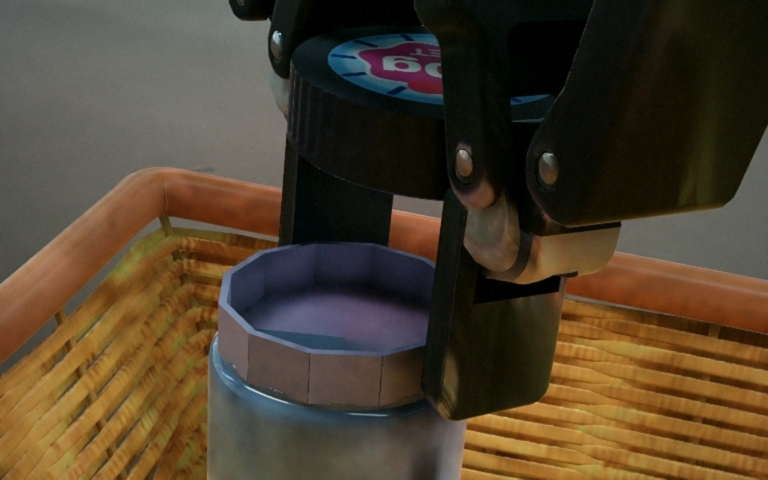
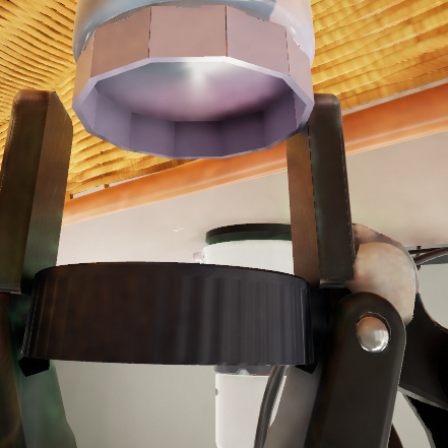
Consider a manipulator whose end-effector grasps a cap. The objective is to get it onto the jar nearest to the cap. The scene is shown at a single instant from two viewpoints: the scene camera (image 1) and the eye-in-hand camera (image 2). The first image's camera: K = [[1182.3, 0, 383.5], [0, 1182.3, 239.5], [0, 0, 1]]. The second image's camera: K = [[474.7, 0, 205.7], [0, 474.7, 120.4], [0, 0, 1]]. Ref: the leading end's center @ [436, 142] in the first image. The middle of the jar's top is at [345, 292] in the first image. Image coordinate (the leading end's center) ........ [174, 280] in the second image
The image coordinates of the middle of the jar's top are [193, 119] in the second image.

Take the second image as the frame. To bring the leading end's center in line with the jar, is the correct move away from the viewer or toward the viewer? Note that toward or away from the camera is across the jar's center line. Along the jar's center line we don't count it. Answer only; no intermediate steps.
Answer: Toward
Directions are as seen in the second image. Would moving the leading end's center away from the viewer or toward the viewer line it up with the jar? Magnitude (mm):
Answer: Toward, 14.3 mm
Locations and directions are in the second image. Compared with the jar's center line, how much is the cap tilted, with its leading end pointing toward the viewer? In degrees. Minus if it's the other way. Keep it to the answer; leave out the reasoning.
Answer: 0
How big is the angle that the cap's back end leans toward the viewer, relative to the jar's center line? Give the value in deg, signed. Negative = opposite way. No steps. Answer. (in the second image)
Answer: 0
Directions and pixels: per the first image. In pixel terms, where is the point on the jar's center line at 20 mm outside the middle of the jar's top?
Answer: [351, 189]
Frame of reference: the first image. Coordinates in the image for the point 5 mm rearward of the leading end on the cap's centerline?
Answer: [439, 115]
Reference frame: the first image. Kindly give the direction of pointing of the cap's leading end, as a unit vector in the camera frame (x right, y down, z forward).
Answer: [-0.09, 0.90, 0.43]
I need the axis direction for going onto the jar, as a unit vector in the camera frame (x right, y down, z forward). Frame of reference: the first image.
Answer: [-0.07, 0.91, 0.41]
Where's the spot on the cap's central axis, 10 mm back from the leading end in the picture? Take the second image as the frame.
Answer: [171, 337]
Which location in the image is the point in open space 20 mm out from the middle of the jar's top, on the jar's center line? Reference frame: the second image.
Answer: [192, 222]
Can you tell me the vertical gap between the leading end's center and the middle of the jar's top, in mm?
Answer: 28.2 mm
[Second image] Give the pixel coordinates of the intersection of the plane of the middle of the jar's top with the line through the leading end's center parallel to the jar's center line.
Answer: [177, 146]
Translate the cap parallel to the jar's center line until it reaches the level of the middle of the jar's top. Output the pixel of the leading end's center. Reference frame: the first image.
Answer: [422, 287]
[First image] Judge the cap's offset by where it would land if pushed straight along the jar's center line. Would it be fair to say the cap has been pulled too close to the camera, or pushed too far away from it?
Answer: pushed
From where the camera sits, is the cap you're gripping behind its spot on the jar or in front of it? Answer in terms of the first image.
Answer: Behind
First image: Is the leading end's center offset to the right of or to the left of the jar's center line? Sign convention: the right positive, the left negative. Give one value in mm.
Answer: 13.9
